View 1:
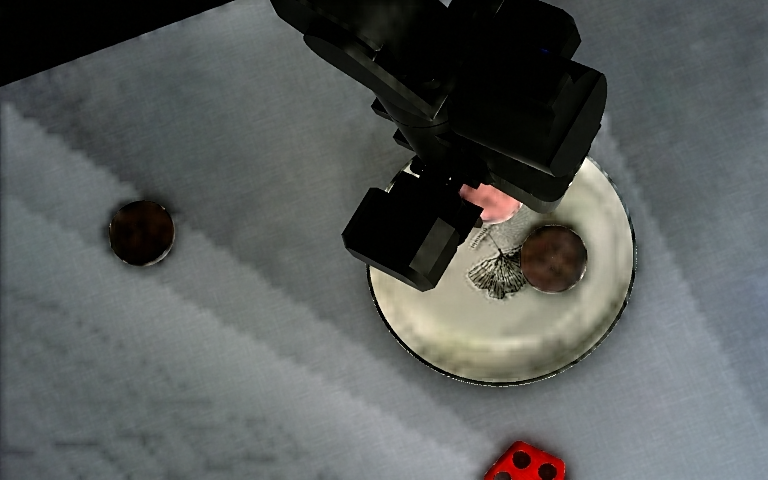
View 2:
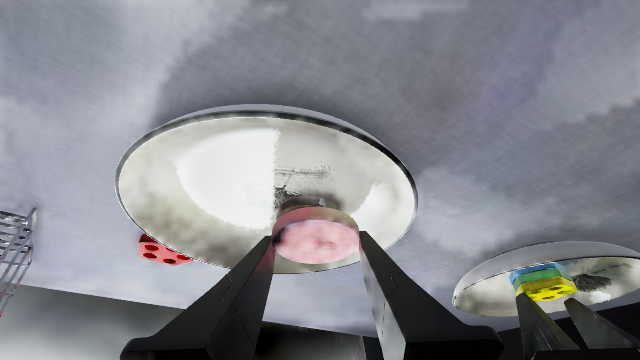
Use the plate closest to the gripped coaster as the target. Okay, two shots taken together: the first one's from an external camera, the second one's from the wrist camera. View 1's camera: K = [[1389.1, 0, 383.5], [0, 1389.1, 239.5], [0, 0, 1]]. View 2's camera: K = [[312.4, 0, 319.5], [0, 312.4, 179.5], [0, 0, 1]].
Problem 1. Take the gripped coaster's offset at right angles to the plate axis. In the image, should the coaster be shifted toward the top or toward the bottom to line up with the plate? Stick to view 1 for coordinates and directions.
Toward the bottom
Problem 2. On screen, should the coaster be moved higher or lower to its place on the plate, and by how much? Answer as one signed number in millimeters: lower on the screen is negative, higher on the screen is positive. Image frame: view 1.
-36.7 mm
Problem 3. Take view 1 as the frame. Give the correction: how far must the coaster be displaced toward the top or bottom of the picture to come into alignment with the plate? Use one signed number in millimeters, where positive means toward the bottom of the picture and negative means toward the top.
+36.7 mm
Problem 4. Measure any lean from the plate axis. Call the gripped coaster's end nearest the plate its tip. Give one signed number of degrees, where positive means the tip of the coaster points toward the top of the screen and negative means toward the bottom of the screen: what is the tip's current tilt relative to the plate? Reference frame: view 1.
-2
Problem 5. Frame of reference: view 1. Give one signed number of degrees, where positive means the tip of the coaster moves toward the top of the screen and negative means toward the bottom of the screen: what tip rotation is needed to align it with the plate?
2
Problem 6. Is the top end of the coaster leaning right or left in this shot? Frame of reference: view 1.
Left.
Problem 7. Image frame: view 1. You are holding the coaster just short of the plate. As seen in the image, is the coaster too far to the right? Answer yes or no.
No
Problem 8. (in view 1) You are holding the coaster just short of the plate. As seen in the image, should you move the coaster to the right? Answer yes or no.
Yes
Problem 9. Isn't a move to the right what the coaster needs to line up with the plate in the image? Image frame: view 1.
Yes
